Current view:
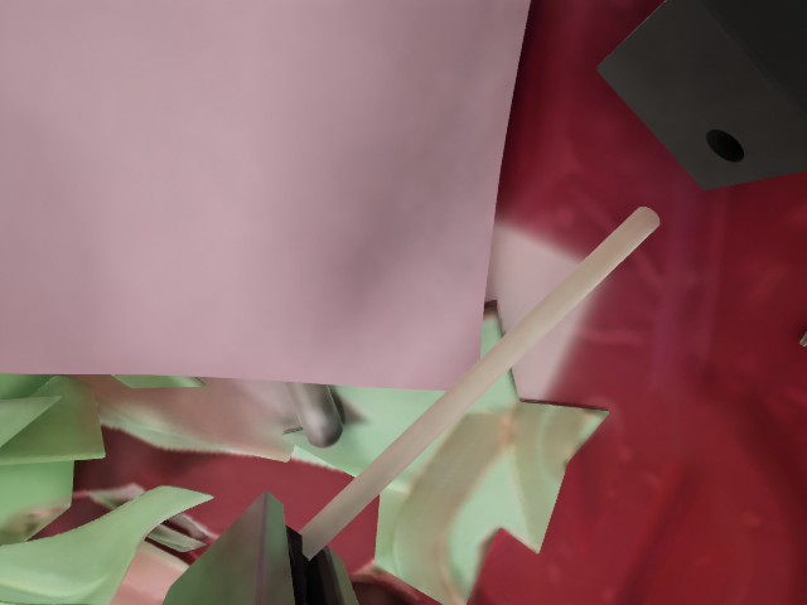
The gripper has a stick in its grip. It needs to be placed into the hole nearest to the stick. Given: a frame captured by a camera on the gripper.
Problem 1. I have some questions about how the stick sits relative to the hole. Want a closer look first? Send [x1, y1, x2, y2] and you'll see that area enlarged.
[497, 60, 807, 370]
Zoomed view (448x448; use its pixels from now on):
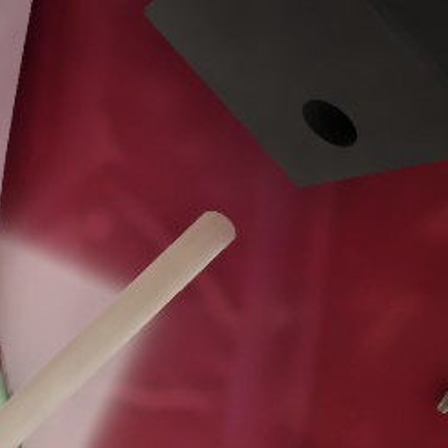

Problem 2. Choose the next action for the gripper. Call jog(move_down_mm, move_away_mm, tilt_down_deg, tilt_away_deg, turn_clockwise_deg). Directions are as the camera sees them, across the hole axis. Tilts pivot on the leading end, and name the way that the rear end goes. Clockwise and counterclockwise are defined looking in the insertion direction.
jog(0.0, -0.3, -1, 7, 0)

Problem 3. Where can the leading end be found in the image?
(221, 223)

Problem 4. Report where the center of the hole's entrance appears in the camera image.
(329, 123)

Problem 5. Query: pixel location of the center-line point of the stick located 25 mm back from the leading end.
(57, 380)

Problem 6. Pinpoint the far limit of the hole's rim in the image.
(316, 134)

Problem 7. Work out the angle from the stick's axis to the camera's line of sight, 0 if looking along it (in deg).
63 deg

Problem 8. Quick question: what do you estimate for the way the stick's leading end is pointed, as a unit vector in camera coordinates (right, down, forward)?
[0.73, -0.68, 0.05]

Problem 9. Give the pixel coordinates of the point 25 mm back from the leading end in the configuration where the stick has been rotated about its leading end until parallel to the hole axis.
(52, 380)

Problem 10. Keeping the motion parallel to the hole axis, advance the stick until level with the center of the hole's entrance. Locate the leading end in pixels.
(328, 124)
